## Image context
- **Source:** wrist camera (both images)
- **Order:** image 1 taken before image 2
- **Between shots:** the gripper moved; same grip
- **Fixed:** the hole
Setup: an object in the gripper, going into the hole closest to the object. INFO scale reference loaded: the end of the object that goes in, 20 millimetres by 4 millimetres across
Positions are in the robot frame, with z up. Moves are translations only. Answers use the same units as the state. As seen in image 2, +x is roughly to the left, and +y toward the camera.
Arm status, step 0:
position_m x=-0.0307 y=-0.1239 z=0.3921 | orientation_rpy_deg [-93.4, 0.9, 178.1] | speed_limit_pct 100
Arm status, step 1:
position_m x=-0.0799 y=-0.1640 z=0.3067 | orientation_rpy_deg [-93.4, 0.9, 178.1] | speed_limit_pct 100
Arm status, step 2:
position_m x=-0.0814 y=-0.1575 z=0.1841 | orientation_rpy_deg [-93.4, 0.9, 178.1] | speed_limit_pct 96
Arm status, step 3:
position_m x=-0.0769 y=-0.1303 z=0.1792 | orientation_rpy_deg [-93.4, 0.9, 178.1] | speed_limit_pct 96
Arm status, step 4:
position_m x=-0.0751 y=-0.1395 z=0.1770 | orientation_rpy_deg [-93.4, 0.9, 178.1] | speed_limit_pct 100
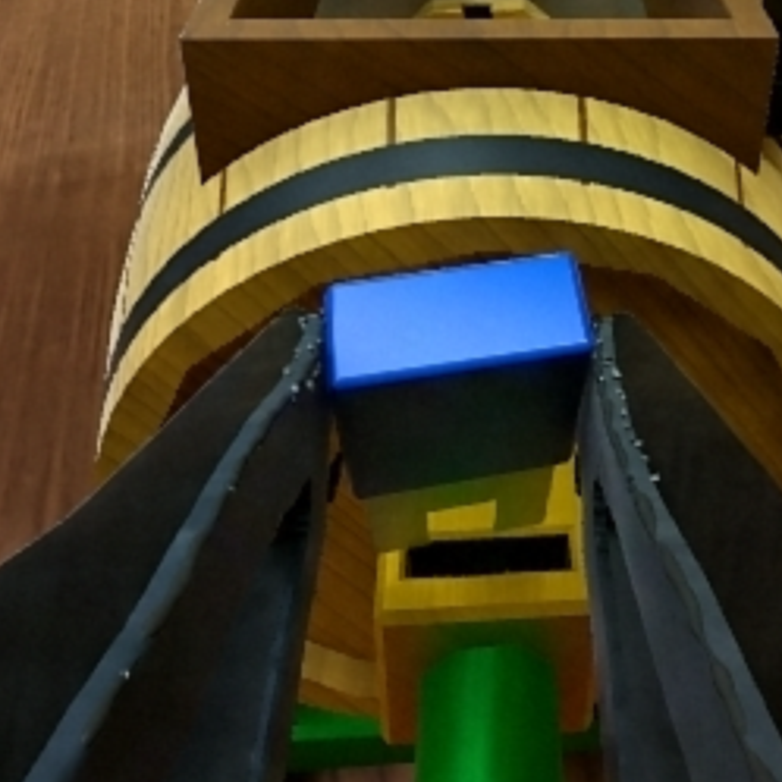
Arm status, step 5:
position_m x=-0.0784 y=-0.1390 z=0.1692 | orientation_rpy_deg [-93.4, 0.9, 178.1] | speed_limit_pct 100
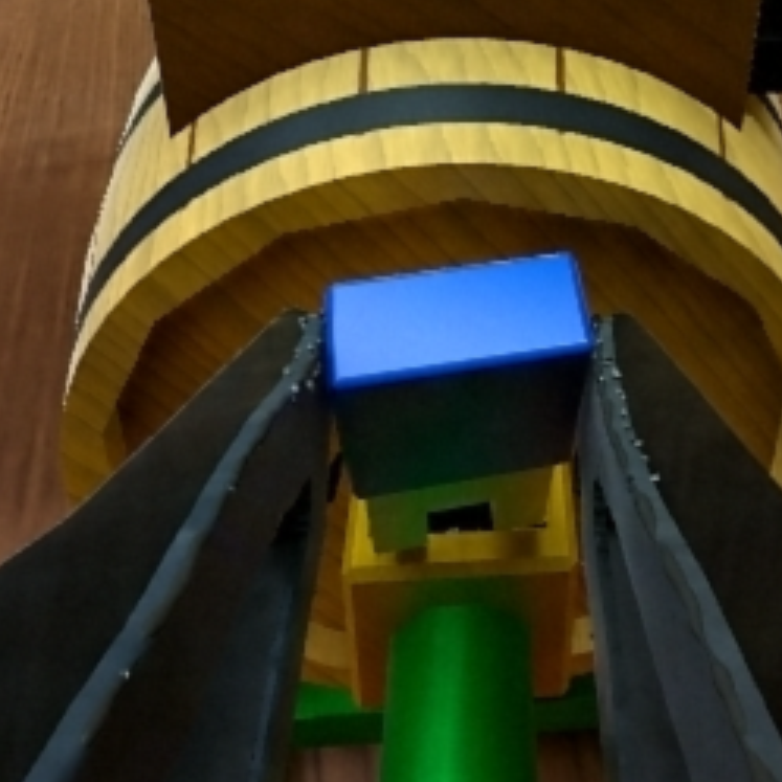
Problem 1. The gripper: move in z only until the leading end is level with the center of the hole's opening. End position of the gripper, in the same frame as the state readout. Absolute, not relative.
x=-0.0784 y=-0.1390 z=0.1668
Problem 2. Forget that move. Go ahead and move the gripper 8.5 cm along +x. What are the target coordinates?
x=0.0066 y=-0.1390 z=0.1692
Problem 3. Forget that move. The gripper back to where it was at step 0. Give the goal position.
x=-0.0307 y=-0.1239 z=0.3921
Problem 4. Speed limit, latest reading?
100%
